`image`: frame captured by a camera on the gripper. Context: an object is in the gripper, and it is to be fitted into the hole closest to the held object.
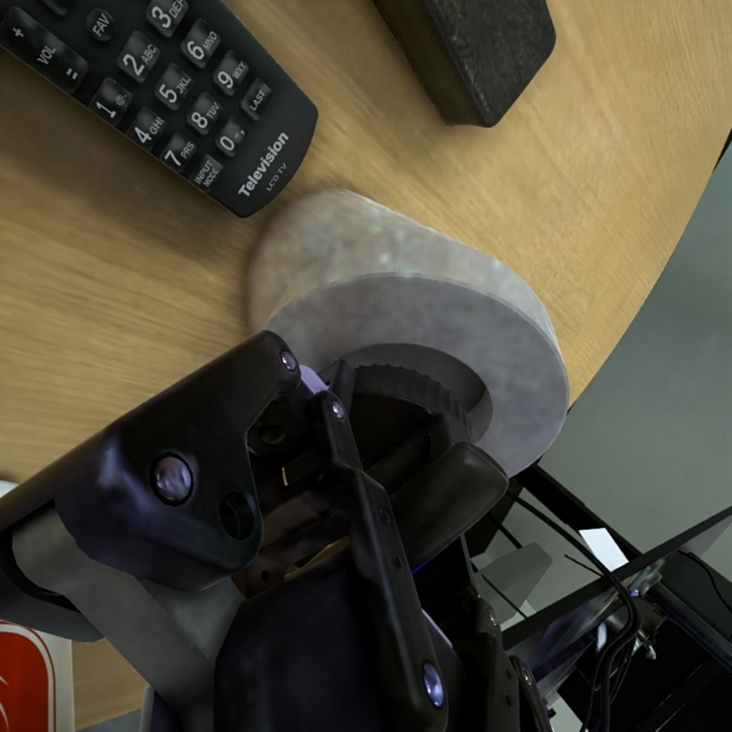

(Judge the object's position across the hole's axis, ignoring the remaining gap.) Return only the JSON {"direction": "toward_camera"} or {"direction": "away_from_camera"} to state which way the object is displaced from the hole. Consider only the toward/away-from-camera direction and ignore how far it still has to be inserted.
{"direction": "away_from_camera"}

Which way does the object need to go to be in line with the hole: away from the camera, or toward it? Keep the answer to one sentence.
It needs to go toward the camera.

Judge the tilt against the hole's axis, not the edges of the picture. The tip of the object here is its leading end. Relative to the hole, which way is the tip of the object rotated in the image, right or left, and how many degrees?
Right, 2 degrees

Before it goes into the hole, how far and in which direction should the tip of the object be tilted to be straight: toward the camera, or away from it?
16° toward the camera

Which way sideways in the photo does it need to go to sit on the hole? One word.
right

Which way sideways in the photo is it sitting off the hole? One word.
left
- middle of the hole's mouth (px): (400, 412)
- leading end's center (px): (384, 443)
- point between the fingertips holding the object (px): (382, 445)
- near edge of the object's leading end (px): (393, 363)
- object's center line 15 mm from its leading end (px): (379, 467)
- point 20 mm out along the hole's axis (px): (396, 453)
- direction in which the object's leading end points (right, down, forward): [0.16, -0.42, 0.89]
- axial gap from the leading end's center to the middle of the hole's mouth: 9.7 mm
